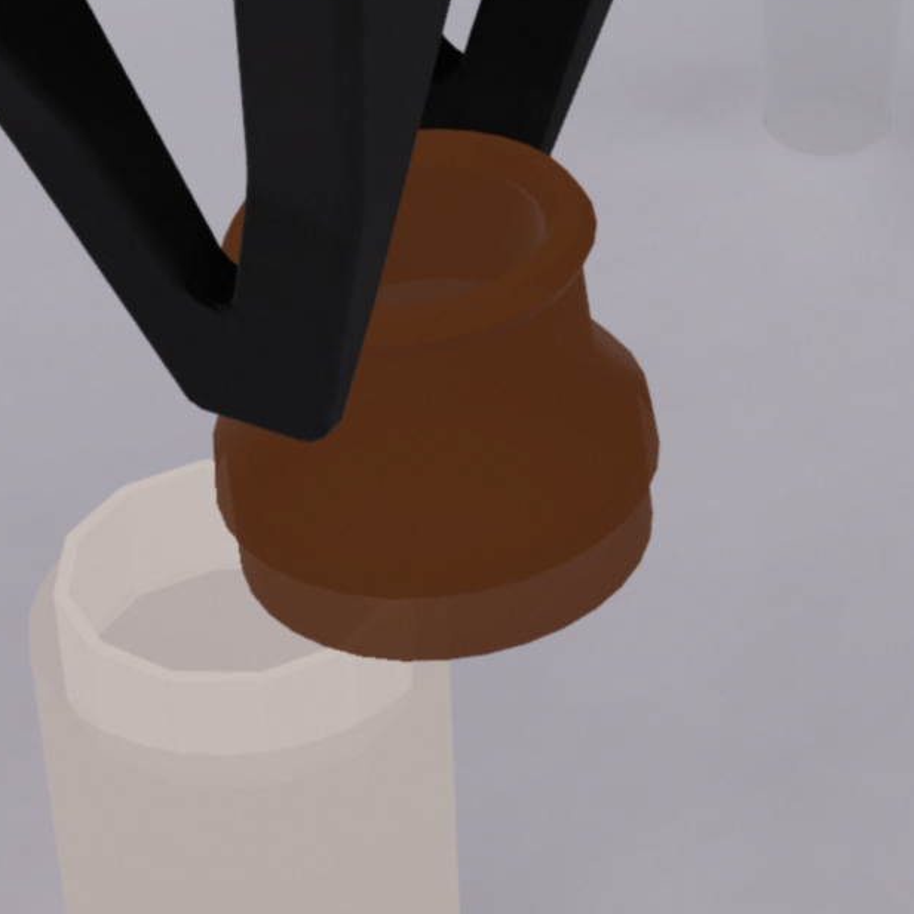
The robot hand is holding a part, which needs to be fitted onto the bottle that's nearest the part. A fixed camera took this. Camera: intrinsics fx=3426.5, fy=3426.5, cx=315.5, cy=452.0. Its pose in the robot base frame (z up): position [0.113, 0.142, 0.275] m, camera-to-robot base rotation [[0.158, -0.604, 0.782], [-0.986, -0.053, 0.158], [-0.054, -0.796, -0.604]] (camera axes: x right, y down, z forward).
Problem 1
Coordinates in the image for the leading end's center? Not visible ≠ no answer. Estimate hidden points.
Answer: [445, 529]

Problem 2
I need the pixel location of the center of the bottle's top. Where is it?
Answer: [233, 566]

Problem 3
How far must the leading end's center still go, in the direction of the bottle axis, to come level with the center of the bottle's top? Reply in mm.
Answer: 9.3 mm

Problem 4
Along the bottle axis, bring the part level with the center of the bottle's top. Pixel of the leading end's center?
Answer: [448, 605]

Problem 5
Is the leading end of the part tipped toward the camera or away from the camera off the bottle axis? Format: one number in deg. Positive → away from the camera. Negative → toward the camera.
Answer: -2

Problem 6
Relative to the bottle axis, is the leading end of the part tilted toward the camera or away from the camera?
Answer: Toward

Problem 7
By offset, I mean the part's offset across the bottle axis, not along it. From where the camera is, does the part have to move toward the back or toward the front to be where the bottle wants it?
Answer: back

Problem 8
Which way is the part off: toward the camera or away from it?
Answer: Toward the camera, 8.0 mm.

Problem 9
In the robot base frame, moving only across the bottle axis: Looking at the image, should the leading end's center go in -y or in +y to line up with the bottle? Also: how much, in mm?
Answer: +y, 21.5 mm

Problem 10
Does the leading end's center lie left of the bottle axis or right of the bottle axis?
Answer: Right

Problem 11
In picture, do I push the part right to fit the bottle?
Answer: No

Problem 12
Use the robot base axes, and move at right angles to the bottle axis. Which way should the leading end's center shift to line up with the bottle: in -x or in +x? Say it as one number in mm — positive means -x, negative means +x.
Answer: -3.9

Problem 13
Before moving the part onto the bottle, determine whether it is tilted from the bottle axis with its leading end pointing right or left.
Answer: Right

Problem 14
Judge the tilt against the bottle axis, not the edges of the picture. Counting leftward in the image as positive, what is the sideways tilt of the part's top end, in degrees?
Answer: 4°

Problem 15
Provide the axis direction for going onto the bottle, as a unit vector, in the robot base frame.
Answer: [0.00, 0.00, -1.00]

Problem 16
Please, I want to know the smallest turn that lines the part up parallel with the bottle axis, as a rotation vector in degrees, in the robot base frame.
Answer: [4, -1, 0]

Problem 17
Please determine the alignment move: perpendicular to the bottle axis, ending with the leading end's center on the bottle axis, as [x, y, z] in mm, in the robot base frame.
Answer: [3.9, 21.5, 0.0]
